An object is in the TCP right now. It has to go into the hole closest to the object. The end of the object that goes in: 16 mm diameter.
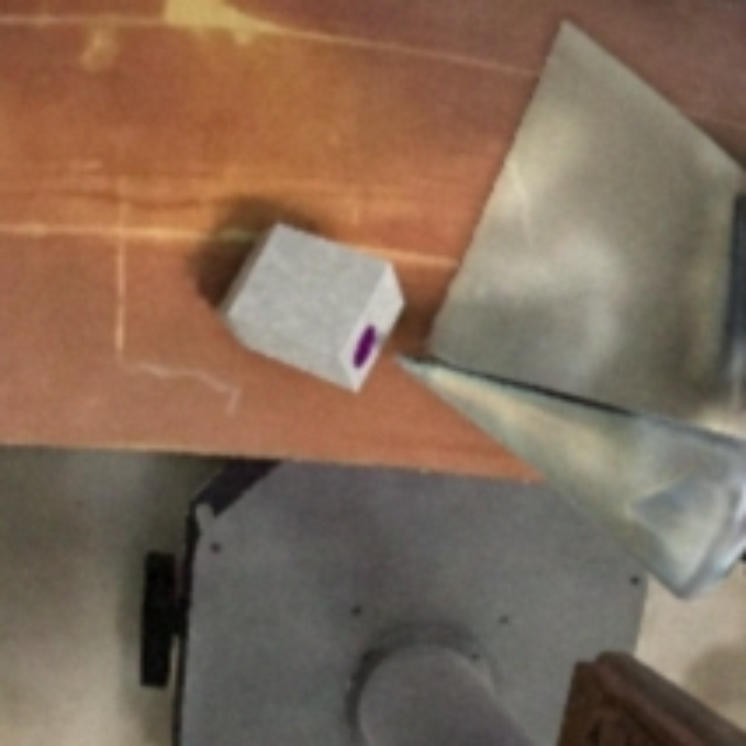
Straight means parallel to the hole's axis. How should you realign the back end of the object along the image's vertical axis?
Tilt it up

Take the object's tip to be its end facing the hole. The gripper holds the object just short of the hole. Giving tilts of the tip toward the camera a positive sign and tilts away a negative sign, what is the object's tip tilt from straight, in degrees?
+5°

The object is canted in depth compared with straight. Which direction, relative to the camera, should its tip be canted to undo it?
Away from the camera
